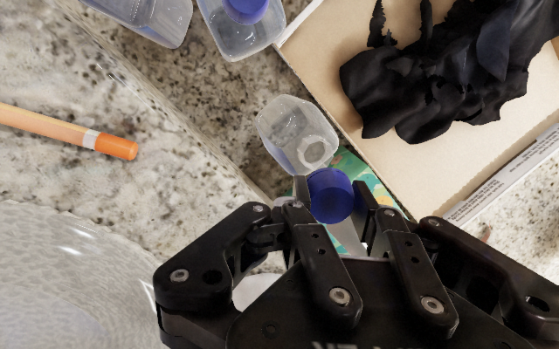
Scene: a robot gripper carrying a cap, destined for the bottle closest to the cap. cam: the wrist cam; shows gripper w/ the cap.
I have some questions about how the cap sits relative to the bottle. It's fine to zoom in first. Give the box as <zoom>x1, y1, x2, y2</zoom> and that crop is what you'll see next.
<zoom>260, 110, 380, 230</zoom>
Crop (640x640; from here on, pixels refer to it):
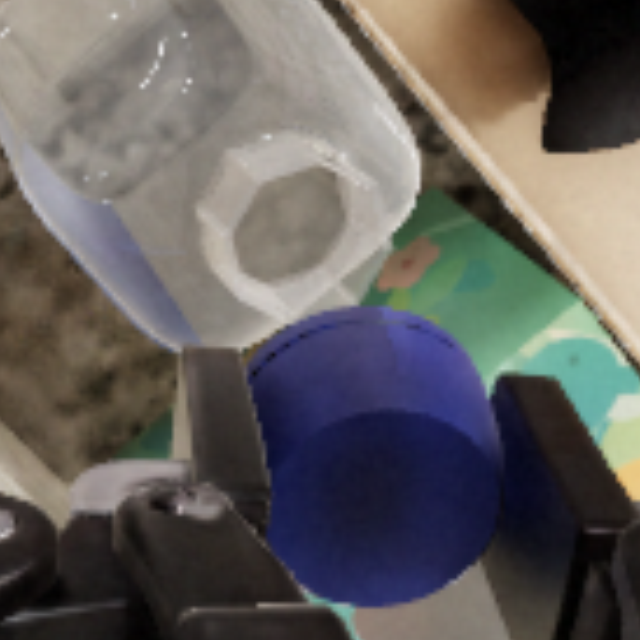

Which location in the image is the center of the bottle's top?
[307, 241]

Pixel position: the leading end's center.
[353, 420]

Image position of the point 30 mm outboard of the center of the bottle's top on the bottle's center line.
[379, 302]

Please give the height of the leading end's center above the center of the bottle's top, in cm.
3.88

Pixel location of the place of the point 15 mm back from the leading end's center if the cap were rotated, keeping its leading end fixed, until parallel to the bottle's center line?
[397, 470]

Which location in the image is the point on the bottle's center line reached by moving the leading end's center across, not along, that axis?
[404, 324]

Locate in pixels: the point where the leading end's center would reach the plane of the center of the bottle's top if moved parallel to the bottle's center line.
[267, 322]

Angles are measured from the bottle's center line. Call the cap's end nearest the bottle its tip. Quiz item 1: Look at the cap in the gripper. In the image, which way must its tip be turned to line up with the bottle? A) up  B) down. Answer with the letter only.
B

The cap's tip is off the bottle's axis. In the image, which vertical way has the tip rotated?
Up

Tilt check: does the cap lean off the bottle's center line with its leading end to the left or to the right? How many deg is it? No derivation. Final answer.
10 degrees right

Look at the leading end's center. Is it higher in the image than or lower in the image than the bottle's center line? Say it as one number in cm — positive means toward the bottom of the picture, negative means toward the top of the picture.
+1.21

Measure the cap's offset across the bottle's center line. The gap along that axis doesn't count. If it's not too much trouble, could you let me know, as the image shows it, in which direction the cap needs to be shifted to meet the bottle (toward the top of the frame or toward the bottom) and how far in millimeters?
Toward the top of the frame, 12.1 mm
